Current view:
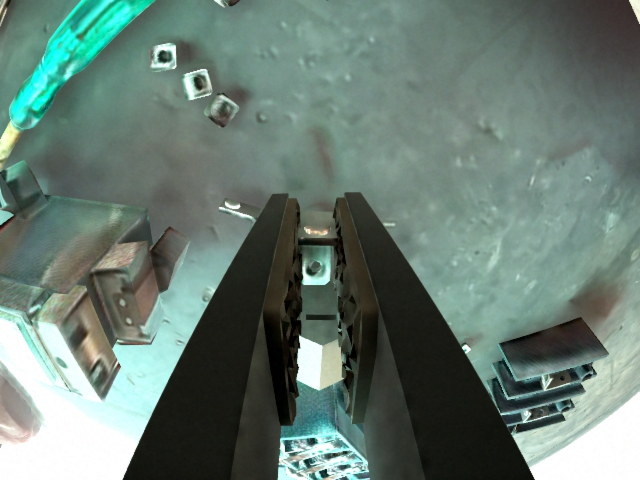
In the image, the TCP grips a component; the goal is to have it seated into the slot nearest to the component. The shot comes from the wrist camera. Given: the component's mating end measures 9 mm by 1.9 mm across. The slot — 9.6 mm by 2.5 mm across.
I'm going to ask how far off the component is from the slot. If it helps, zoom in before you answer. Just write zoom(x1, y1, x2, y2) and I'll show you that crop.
zoom(250, 160, 420, 330)
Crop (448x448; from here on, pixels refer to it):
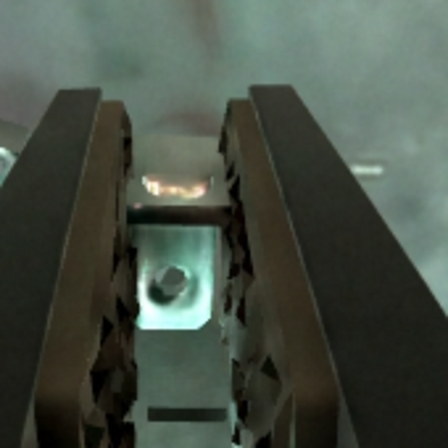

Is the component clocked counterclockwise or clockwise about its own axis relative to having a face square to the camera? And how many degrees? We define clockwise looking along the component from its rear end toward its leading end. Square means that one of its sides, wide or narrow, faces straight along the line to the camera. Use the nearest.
Counterclockwise, 2°

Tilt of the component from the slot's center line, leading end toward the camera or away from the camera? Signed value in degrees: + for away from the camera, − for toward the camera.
-1
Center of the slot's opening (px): [187, 414]
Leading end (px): [168, 323]
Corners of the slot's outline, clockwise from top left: [147, 407], [226, 408], [227, 422], [147, 421]
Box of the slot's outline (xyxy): [147, 407, 227, 422]
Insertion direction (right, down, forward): [-0.04, 0.87, 0.49]
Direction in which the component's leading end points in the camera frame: [-0.04, 0.88, 0.47]
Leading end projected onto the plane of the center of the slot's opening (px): [165, 416]
